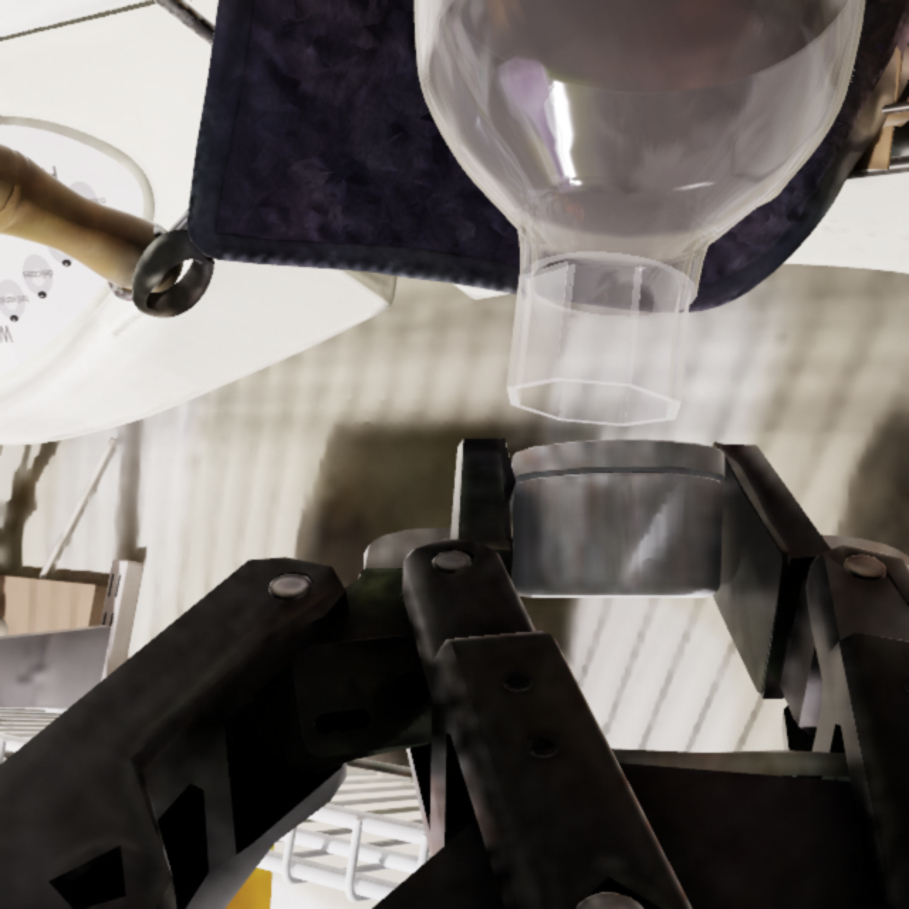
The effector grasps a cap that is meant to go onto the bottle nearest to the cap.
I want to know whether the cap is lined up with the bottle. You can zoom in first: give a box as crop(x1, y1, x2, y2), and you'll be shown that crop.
crop(360, 250, 820, 710)
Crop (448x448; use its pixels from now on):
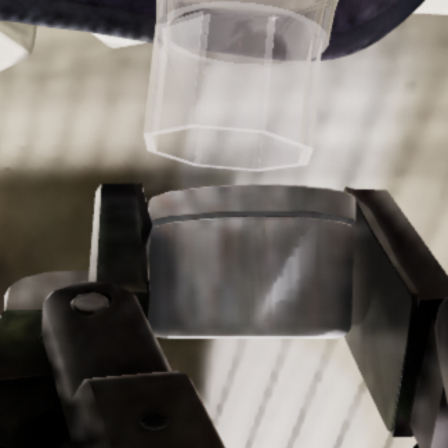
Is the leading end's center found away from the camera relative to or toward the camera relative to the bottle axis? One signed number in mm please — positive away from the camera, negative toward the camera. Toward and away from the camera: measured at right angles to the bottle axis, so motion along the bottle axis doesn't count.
2.7
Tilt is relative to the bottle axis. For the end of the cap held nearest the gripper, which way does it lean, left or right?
right
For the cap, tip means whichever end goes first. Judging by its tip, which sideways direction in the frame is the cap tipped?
Left
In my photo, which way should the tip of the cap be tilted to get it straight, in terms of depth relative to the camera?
Away from the camera
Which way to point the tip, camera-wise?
Away from the camera.
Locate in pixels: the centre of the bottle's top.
(227, 150)
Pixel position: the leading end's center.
(250, 200)
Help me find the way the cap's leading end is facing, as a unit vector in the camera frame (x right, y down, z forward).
[0.00, -0.99, 0.14]
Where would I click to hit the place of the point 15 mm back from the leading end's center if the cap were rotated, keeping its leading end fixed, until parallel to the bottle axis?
(240, 298)
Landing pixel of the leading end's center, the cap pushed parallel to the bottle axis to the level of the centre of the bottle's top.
(254, 157)
